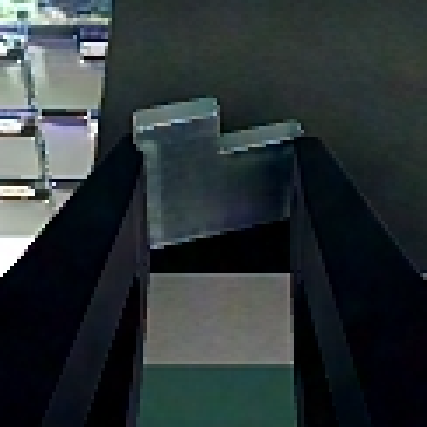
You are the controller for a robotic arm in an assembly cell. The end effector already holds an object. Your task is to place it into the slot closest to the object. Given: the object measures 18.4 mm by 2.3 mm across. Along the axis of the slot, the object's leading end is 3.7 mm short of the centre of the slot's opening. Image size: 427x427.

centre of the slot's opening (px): (251,224)
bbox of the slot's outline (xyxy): [156, 199, 347, 249]
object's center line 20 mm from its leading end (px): (220,104)
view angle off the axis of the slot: 30°
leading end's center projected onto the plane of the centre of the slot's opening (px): (221,242)

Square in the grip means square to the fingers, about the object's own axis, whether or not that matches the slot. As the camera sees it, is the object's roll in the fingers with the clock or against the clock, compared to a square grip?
against the clock

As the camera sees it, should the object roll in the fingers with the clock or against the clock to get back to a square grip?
with the clock

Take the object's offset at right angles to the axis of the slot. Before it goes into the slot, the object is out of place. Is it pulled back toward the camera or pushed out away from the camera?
Pulled back

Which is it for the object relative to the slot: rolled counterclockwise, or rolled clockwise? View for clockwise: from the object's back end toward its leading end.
counterclockwise

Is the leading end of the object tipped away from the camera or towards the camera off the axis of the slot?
towards

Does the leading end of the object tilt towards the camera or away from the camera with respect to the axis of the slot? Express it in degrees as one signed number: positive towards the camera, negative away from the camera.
8
